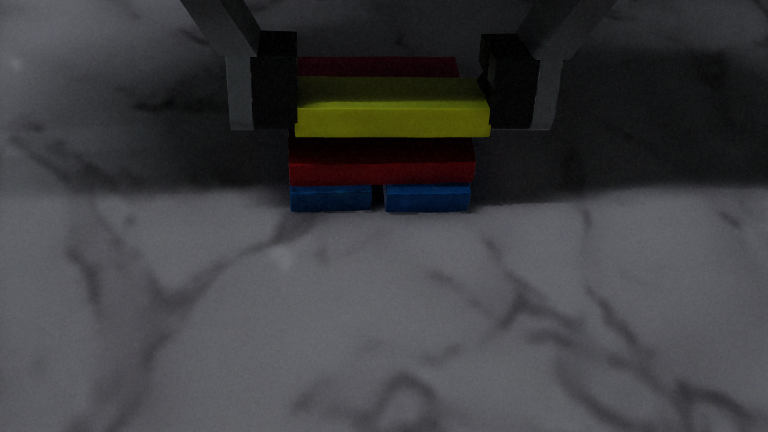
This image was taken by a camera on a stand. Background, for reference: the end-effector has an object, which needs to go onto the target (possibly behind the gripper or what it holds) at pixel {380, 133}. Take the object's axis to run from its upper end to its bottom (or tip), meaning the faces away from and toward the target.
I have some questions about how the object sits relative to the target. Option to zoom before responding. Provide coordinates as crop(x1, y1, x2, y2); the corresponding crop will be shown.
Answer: crop(250, 0, 580, 330)
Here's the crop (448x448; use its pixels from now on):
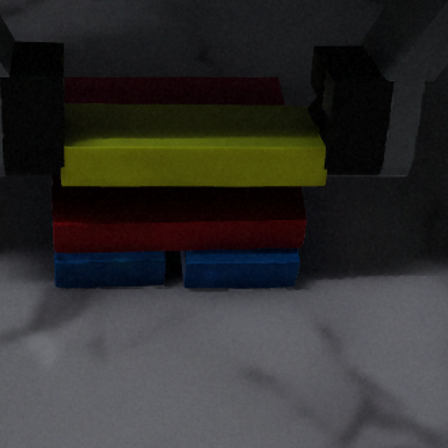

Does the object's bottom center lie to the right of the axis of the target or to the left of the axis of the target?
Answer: Right

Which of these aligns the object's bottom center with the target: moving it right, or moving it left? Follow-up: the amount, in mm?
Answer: 1.8 mm left

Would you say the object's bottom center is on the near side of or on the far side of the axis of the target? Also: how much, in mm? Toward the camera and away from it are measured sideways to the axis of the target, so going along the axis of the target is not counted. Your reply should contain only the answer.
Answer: 0.4 mm to the near side

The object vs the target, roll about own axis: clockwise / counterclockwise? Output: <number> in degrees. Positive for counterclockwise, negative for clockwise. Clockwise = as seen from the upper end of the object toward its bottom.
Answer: -1

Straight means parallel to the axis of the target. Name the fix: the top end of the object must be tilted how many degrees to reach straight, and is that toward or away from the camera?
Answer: 19 degrees toward the camera

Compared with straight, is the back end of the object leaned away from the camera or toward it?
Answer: Away from the camera

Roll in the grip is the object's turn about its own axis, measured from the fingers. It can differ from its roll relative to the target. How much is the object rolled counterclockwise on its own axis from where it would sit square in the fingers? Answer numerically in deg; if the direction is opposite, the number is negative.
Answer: 0
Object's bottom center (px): (189, 163)
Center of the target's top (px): (177, 181)
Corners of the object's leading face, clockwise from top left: (61, 140), (304, 141), (326, 187), (60, 187)
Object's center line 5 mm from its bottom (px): (190, 135)
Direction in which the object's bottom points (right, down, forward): [-0.04, 0.86, 0.50]
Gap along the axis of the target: 5.0 mm
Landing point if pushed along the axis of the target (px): (187, 184)
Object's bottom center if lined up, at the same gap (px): (179, 160)
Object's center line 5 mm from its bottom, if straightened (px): (191, 140)
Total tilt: 20°
